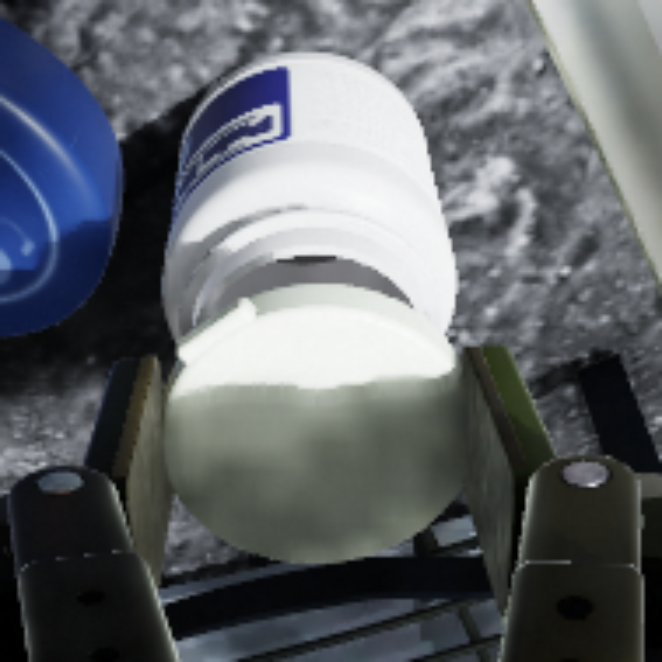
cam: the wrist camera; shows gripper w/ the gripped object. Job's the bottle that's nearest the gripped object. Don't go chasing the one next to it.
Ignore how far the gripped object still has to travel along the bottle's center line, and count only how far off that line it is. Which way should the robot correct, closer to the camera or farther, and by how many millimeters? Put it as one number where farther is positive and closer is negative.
+1.6 mm
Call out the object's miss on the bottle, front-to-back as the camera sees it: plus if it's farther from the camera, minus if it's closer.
-1.6 mm
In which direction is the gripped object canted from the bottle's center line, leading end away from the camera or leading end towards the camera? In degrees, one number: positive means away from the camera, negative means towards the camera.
4
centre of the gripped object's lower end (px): (317, 416)
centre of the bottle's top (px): (312, 348)
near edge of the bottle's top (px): (306, 245)
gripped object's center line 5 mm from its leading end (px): (317, 436)
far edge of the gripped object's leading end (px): (322, 533)
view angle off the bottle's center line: 35°
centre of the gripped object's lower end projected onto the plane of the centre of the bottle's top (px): (313, 339)
